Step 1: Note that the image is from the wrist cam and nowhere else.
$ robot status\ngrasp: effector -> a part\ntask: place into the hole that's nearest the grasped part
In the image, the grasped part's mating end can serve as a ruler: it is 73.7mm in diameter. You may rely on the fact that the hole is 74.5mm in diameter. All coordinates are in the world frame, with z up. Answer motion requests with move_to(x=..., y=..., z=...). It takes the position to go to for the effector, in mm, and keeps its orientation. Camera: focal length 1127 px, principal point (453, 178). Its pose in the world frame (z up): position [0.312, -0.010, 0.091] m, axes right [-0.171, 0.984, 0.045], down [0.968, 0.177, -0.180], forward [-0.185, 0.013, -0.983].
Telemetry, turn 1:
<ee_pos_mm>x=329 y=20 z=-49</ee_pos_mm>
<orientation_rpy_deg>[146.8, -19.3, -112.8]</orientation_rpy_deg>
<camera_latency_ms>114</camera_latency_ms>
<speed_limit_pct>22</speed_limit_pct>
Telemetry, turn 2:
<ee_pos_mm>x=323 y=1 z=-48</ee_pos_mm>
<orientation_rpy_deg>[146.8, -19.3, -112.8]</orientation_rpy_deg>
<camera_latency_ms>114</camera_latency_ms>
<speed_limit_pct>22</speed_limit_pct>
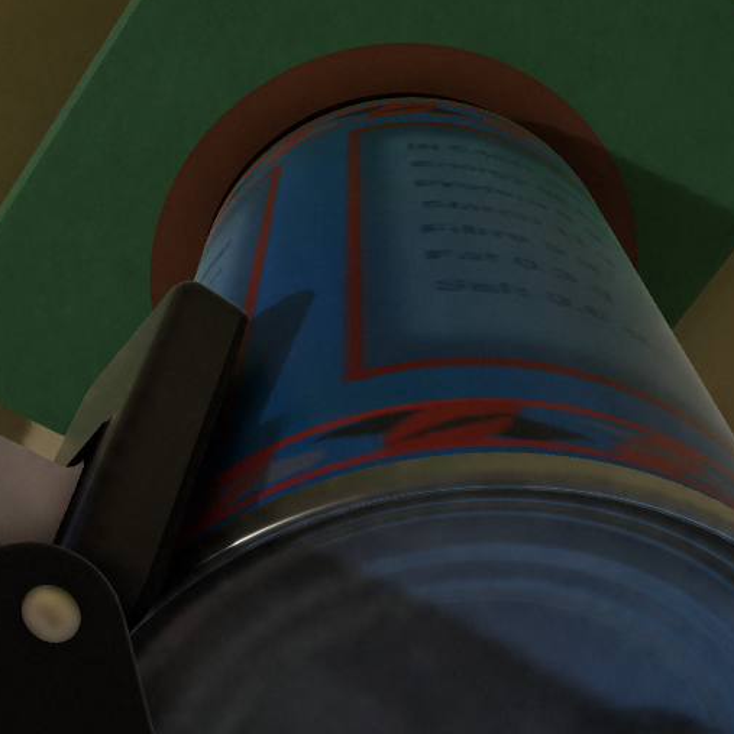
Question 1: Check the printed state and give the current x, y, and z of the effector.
x=323 y=1 z=-48
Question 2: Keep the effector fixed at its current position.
move_to(x=323, y=1, z=-48)
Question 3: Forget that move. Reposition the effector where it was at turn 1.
move_to(x=329, y=20, z=-49)
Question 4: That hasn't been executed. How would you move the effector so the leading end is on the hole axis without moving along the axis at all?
move_to(x=326, y=1, z=-49)
